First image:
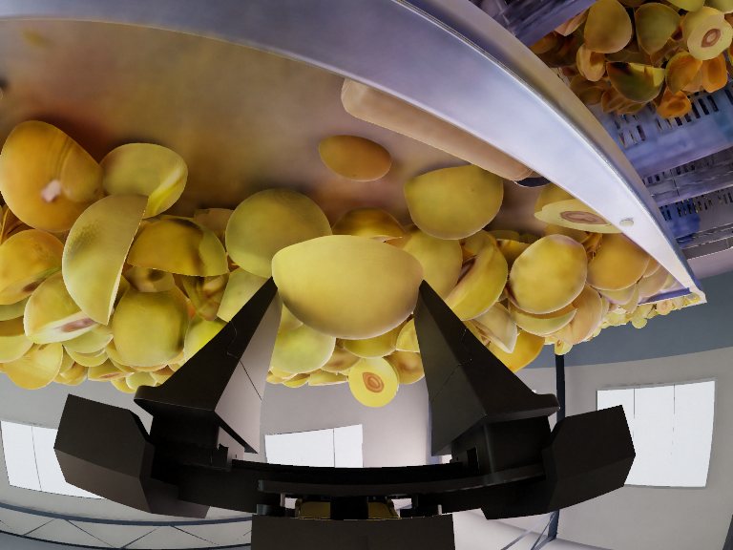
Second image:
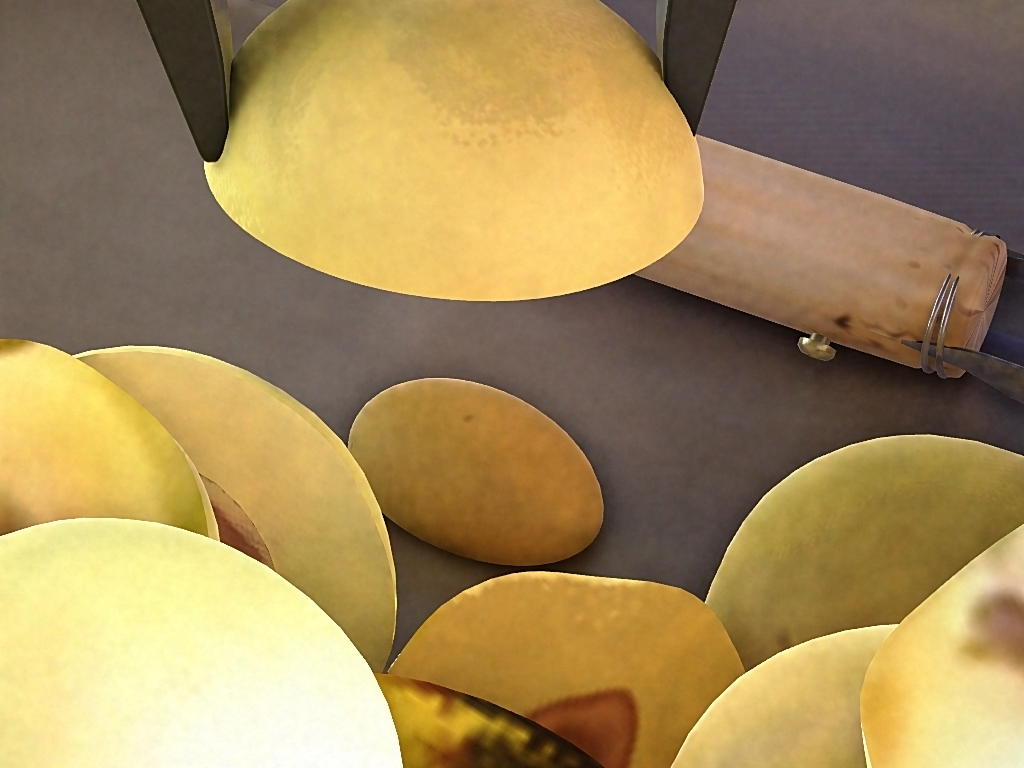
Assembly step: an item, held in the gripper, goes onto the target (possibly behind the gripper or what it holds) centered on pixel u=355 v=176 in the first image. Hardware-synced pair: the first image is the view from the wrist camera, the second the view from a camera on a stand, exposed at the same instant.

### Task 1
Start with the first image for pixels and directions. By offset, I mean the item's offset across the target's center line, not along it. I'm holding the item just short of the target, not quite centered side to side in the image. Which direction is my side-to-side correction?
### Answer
Rightward.
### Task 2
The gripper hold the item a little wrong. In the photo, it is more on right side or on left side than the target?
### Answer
Left side
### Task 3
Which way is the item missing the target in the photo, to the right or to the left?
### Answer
It's missing it to the left.
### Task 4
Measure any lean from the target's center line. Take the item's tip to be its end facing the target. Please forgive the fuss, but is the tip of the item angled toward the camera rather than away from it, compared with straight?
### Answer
No
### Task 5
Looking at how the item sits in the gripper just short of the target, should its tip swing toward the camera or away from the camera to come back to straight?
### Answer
Its tip should swing 11° toward the camera.
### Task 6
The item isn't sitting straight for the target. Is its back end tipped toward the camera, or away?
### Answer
Toward
